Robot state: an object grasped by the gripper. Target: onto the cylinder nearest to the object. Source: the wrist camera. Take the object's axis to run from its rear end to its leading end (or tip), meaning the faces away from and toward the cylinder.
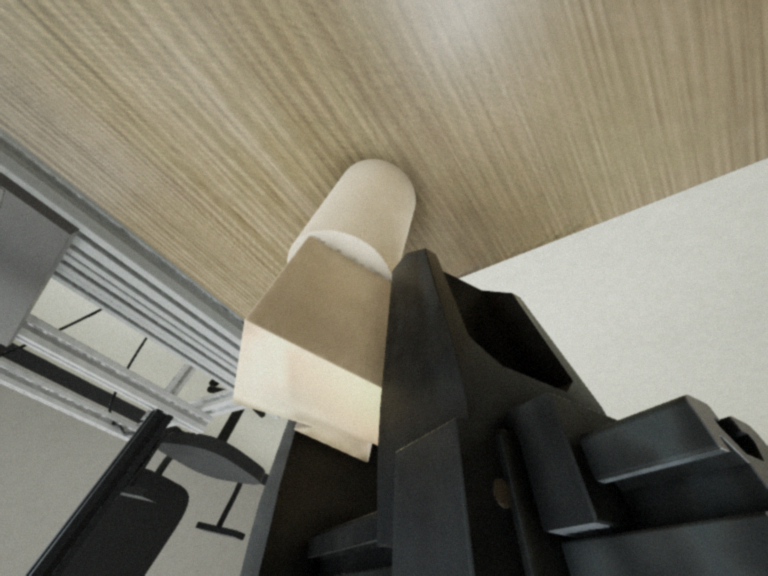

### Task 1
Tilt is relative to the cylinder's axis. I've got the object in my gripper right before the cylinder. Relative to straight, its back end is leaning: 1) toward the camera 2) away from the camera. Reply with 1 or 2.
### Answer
1
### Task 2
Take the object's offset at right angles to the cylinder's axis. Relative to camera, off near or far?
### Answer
Far
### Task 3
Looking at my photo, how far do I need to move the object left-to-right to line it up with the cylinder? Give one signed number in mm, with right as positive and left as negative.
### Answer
-19 mm
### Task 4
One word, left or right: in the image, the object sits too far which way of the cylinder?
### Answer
right
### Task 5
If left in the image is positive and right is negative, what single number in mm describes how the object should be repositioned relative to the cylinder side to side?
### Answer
+19 mm
